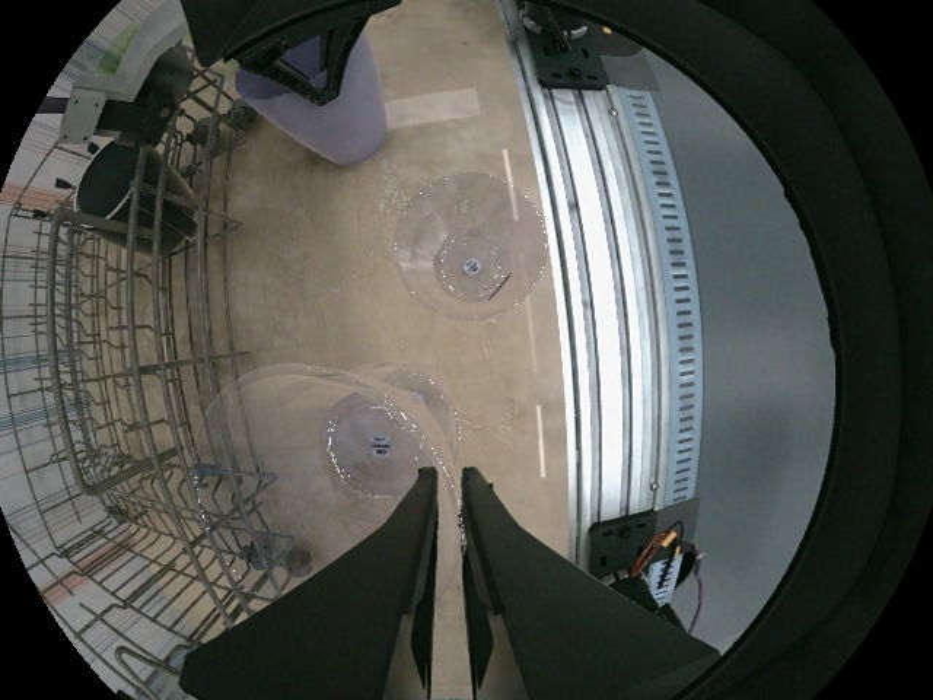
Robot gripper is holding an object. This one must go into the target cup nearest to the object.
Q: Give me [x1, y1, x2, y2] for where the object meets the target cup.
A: [150, 290, 500, 640]
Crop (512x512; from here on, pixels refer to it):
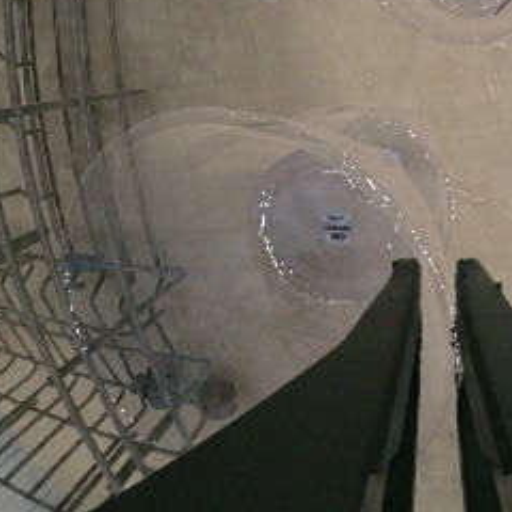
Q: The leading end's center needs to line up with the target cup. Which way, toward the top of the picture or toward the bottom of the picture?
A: Down
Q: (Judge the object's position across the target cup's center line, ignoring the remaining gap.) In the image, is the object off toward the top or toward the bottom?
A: Top
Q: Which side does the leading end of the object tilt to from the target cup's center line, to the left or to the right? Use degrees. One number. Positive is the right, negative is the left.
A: -2.9
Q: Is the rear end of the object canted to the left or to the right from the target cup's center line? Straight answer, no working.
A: Right
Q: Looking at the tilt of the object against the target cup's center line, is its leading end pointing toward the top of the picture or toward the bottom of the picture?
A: Down
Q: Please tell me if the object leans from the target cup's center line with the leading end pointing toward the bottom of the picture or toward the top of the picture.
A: Down
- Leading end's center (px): (339, 225)
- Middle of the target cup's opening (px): (347, 211)
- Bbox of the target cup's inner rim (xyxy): [257, 111, 448, 299]
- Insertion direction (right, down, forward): [0.04, -0.09, 1.00]
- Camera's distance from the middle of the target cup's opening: 19.4 cm
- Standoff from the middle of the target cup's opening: 20.6 mm
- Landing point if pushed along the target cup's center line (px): (354, 206)
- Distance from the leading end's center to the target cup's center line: 3.4 mm
